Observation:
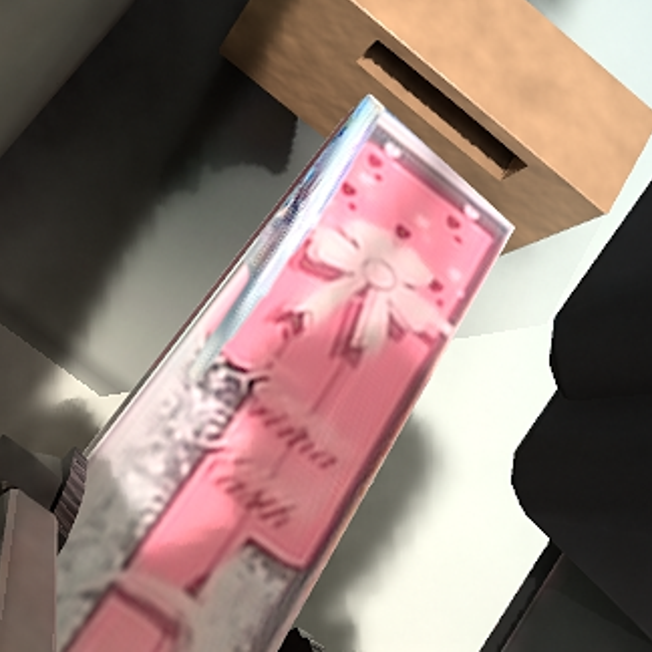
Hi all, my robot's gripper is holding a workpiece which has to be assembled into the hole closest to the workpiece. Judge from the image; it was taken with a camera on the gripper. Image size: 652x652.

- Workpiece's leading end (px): (430, 170)
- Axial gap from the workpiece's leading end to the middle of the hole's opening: 17 mm
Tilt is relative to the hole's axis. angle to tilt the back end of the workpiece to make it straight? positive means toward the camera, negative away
-11°
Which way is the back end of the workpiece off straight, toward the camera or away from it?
Toward the camera, by 11°.
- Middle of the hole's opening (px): (441, 112)
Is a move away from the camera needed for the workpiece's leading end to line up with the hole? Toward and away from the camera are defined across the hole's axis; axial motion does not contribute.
Yes
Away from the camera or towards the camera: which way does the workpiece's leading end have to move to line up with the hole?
Away
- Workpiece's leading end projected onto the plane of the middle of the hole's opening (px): (462, 120)
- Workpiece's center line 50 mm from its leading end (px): (335, 313)
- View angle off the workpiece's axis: 47 deg
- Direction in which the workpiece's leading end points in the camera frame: [0.53, -0.69, 0.49]
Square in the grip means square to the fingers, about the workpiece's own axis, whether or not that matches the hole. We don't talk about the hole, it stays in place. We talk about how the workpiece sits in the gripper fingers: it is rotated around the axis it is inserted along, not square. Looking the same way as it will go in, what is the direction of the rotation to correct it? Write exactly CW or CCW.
CCW
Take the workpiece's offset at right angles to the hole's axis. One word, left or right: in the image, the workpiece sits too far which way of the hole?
right
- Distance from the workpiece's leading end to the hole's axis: 6 mm
